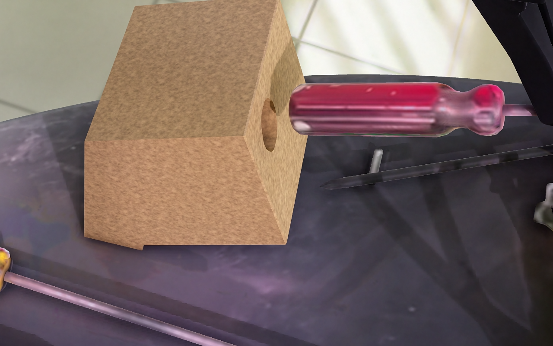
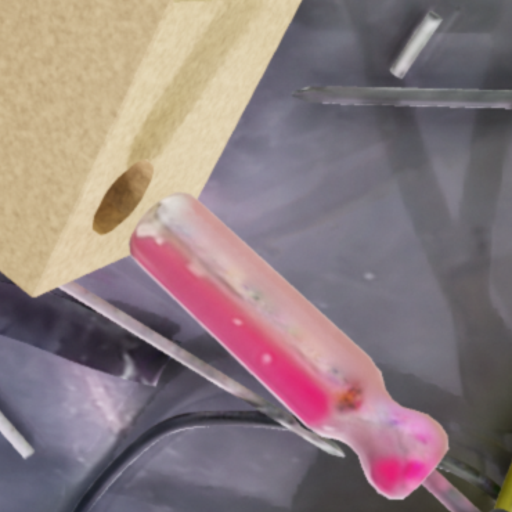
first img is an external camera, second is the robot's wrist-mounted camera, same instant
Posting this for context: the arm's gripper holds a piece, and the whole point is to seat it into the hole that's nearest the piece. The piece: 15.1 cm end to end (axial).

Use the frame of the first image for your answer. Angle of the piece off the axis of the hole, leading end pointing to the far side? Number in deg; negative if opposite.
+5
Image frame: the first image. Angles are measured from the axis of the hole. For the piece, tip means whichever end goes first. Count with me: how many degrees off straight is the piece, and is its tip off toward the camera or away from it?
5 degrees, away from the camera.
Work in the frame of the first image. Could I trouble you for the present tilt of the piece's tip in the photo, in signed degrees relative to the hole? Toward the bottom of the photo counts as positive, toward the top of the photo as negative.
-3°
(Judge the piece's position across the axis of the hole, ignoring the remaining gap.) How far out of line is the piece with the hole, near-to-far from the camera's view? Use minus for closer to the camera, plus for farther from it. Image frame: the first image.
-1 mm
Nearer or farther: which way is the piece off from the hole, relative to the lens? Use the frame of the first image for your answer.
Nearer
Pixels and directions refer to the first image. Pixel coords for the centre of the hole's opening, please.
(269,125)
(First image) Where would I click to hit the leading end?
(292,109)
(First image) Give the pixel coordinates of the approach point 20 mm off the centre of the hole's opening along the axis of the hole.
(329,122)
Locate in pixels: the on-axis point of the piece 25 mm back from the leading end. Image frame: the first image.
(366,109)
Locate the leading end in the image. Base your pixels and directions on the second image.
(149,214)
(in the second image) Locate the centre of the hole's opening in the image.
(123,197)
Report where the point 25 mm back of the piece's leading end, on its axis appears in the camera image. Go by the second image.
(245,304)
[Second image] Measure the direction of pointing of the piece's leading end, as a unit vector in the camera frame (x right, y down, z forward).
[-0.71, -0.64, 0.29]
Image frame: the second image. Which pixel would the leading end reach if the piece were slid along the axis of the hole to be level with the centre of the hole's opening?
(117,190)
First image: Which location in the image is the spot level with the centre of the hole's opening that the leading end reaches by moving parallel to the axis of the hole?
(267,110)
